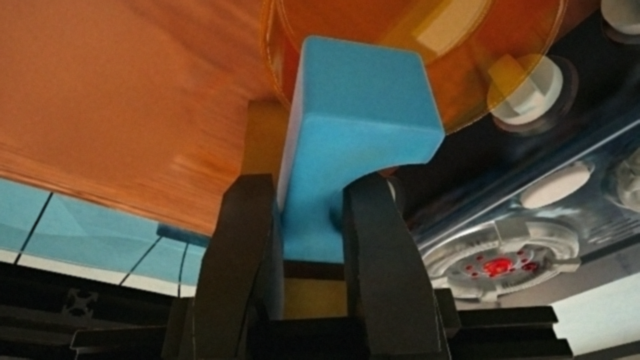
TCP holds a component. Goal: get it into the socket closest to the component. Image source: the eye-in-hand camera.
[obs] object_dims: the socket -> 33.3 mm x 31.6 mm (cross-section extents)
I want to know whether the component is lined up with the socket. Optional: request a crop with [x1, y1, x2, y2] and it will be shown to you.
[160, 10, 480, 330]
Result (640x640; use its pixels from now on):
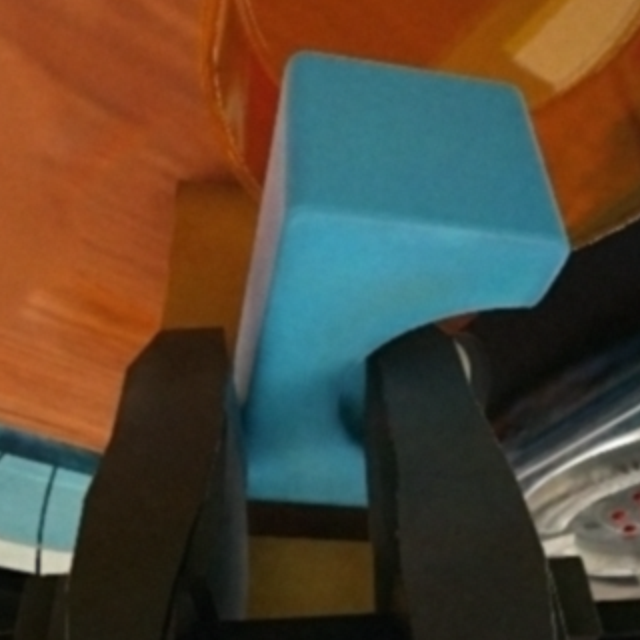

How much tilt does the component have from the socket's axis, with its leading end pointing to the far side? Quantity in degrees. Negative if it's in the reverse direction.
1

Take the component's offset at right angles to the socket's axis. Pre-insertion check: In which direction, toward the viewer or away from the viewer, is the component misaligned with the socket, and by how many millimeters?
Away from the viewer, 3.5 mm

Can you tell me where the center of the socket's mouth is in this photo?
(306, 455)

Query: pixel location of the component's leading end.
(317, 430)

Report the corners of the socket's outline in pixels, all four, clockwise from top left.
(217, 375), (388, 390), (405, 543), (208, 533)

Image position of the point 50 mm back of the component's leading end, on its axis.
(390, 228)

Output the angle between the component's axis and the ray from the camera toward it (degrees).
33°

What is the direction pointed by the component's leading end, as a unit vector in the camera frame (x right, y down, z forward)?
[-0.19, 0.61, 0.77]

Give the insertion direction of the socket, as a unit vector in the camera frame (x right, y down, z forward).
[-0.21, 0.61, 0.76]

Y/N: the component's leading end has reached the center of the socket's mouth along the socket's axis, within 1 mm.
No

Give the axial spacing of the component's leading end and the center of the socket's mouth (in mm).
3.4 mm

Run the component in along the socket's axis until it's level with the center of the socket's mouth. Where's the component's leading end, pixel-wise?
(313, 440)
